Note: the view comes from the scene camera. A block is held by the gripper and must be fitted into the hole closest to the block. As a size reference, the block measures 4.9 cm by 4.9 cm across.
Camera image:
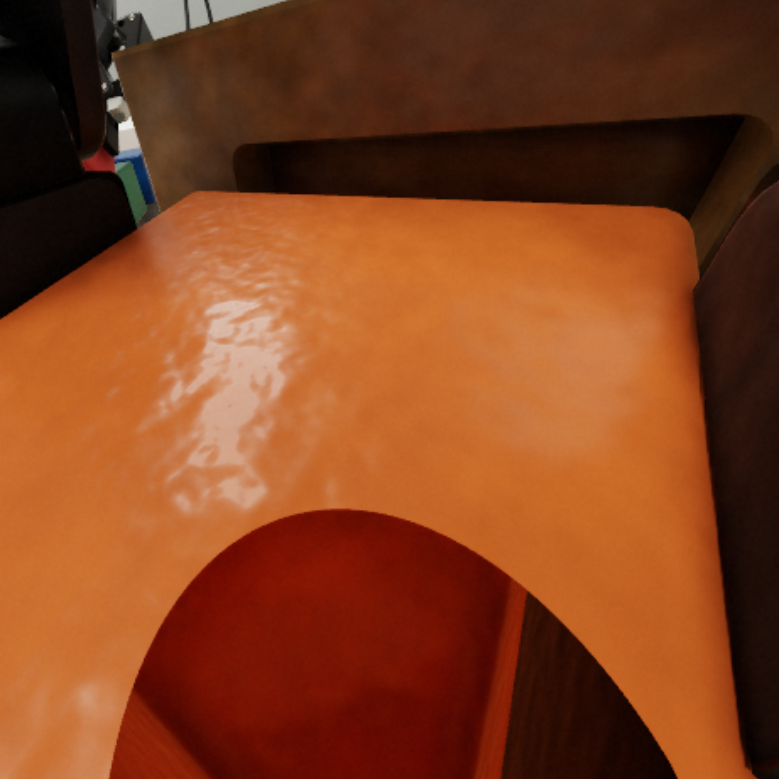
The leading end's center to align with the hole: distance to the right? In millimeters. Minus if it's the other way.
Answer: 1.6

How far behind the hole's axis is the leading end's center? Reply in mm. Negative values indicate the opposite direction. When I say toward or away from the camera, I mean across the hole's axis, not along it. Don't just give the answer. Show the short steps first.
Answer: Leading end at (364, 355), hole at (397, 325)
Gap along the axis ≈ 5.9 mm
Pushed straight in, it lands at (379, 332)
Its miss has a component of 15.5 px away from the viewer
Scale that way ≈ 5.19 px/mm
Offset = 15.5 / 5.19 = 3.0 mm
=> 3.0

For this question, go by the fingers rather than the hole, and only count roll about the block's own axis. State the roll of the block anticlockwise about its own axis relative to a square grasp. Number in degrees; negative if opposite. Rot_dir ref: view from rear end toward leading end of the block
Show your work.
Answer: Across its leading end, its midline runs from (234, 320) to (577, 413)
Square in the fingers, that would run from (234, 320) to (577, 412)
So it's rolled about 0°
=> 0

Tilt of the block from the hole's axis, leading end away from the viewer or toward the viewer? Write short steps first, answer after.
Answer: Leading end at (364, 355)
30 mm back along its center line: (252, 539)
If it were straight, that would be at (248, 531)
The difference has a component of 4.7 px away from the viewer
At about 2.77 px/mm, that's 4.7 / 2.77 = 1.7 mm
Its rear end leans asin(1.7 / 30) = 3° that way, so its leading end points toward the viewer
=> toward

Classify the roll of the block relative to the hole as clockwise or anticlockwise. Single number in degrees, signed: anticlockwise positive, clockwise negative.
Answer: 0
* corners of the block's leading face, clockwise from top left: (195, 186), (700, 199), (520, 512), (258, 405)
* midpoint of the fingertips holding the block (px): (277, 543)
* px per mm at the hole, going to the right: 7.1
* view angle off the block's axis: 48°
